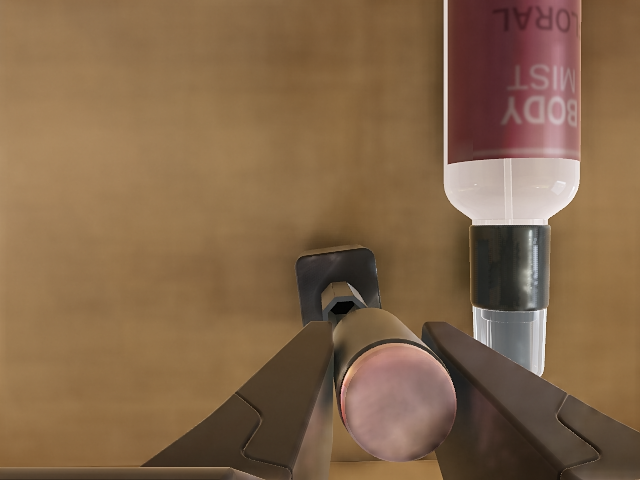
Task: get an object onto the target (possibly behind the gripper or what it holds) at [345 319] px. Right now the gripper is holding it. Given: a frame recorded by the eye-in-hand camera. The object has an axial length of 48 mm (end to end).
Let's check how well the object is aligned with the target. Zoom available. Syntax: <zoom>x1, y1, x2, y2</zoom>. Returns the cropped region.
<zoom>290, 250, 490, 450</zoom>
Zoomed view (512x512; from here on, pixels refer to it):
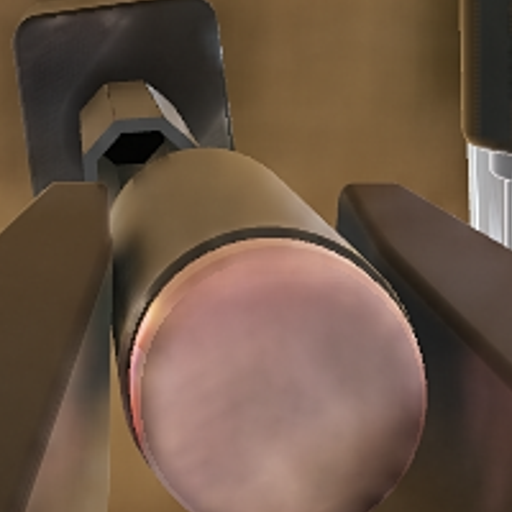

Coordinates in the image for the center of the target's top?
(143, 176)

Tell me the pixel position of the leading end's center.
(205, 251)

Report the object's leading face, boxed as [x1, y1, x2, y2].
[102, 147, 309, 355]

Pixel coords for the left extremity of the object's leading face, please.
(101, 251)

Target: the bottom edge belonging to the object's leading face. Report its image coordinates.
(205, 356)

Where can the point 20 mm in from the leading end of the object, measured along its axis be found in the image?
(229, 298)

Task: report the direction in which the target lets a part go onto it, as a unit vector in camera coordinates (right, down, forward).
[-0.01, -0.02, 1.00]

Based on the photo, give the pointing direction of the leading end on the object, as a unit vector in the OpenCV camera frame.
[0.00, 0.02, 1.00]

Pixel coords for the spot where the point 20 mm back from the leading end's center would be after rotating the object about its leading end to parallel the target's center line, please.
(232, 311)

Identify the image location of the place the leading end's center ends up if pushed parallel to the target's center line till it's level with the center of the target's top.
(178, 190)

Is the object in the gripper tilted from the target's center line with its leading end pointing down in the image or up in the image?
Down

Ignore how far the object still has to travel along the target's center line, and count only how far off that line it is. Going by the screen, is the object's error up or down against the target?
The error is down on the screen.

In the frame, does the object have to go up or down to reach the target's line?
It has to go up in the frame.

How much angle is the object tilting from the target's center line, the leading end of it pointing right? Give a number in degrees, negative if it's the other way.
1
